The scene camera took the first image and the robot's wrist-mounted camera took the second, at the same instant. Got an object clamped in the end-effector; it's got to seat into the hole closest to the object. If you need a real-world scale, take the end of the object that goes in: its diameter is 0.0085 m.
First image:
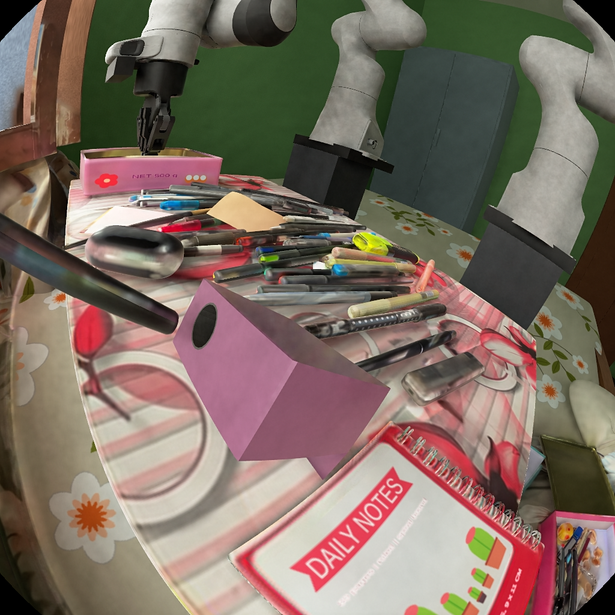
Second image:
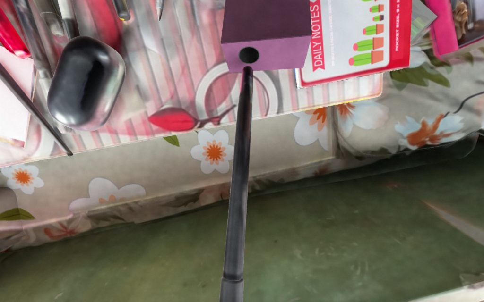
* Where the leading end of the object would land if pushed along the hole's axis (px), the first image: (198, 333)
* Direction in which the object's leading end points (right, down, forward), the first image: [0.61, 0.39, 0.69]
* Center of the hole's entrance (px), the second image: (249, 55)

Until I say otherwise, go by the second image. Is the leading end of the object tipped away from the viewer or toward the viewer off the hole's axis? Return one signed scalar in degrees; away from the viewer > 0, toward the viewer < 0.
3

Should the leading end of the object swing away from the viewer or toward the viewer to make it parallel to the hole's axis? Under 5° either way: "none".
none
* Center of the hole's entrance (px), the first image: (203, 325)

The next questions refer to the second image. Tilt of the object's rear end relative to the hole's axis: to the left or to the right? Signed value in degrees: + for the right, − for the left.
-1
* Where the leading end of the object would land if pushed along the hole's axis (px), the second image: (248, 59)
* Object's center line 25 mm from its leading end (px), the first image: (95, 287)

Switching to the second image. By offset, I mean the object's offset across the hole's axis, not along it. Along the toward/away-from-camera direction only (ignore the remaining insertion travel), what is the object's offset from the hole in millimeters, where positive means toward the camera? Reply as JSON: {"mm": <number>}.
{"mm": -3.0}
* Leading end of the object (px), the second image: (247, 69)
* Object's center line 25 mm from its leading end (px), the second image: (245, 99)
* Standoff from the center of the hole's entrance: 8.3 mm

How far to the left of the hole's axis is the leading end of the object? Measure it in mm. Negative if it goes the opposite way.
0.2
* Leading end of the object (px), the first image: (174, 324)
